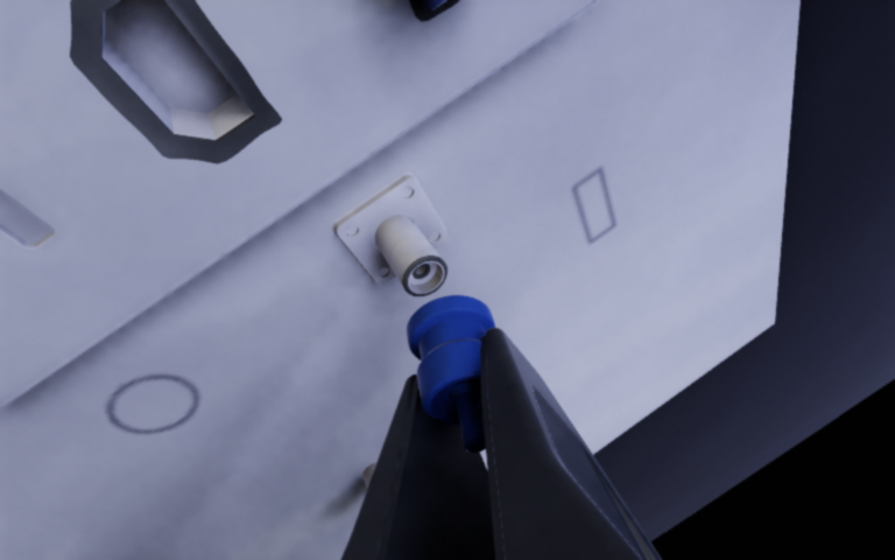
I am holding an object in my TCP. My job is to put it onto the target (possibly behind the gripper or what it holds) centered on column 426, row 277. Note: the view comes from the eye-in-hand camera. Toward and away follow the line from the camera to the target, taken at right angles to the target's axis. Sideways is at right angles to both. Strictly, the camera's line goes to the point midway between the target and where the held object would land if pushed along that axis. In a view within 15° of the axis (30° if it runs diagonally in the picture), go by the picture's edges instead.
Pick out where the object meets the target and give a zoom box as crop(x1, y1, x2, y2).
crop(330, 220, 600, 490)
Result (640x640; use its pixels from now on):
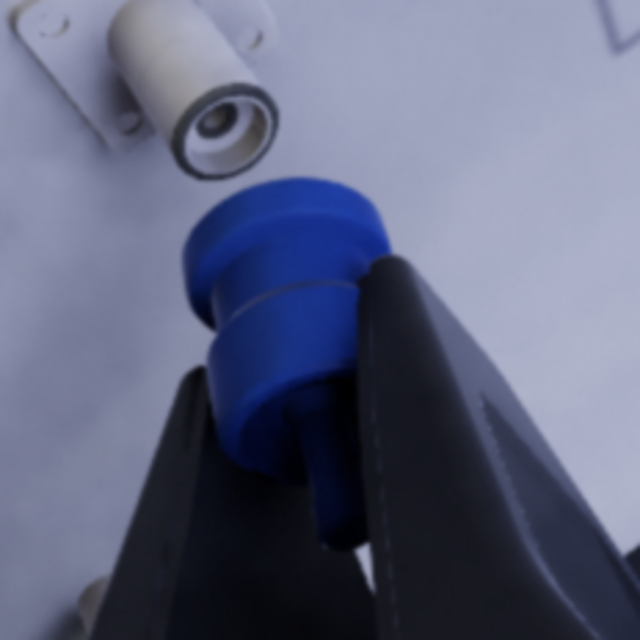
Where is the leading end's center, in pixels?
(282, 246)
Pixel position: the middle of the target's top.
(228, 136)
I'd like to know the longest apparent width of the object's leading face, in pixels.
206 px
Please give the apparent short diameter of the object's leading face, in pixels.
135 px
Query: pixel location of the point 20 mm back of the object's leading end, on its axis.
(343, 509)
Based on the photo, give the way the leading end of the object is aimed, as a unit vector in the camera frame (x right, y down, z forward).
[-0.17, -0.68, 0.71]
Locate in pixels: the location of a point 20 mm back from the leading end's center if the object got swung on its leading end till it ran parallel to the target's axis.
(433, 465)
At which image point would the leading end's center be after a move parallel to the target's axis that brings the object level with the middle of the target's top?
(224, 161)
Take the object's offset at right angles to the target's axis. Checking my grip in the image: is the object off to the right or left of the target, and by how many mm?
Left, 1.3 mm
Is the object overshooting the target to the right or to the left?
left
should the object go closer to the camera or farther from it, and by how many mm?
closer to the camera, 1.8 mm
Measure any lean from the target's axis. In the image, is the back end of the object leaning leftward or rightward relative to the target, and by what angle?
Leftward, 16°
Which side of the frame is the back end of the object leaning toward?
Left
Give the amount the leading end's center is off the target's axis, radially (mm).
2.2 mm
